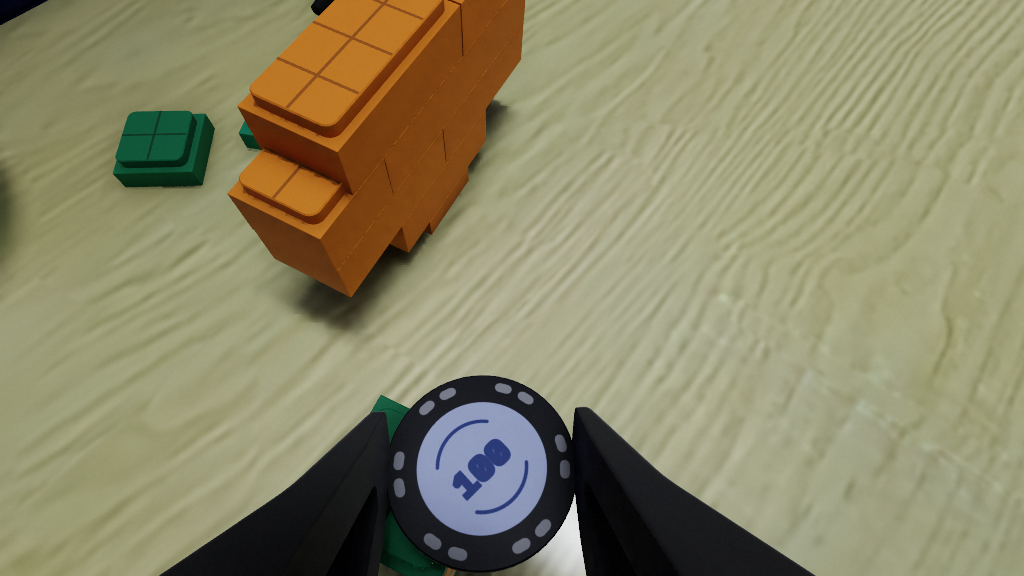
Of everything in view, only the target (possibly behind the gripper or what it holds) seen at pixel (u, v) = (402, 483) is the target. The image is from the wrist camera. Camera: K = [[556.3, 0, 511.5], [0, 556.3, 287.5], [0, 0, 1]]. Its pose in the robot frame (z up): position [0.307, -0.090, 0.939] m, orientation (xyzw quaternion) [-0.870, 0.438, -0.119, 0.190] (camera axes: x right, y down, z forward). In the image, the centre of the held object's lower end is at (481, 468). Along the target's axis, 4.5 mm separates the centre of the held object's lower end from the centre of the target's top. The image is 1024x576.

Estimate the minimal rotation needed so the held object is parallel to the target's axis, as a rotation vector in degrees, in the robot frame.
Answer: [3, -4, 0]
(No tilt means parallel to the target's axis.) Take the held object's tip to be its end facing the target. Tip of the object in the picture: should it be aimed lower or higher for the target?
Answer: higher
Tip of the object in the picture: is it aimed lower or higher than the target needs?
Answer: lower
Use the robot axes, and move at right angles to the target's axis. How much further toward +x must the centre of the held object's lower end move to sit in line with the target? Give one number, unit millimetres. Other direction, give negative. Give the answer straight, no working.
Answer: -12.2
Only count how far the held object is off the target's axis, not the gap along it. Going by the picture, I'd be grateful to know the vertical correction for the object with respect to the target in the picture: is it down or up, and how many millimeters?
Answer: Down, 2.6 mm
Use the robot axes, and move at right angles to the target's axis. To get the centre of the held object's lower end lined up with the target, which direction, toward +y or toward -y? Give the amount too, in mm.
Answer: +y, 12.4 mm
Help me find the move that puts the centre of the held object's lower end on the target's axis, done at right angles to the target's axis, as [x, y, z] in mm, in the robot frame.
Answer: [-12.2, 12.4, 0.0]
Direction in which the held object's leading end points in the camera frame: [-0.04, 0.50, 0.86]
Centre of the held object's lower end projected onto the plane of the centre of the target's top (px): (482, 471)
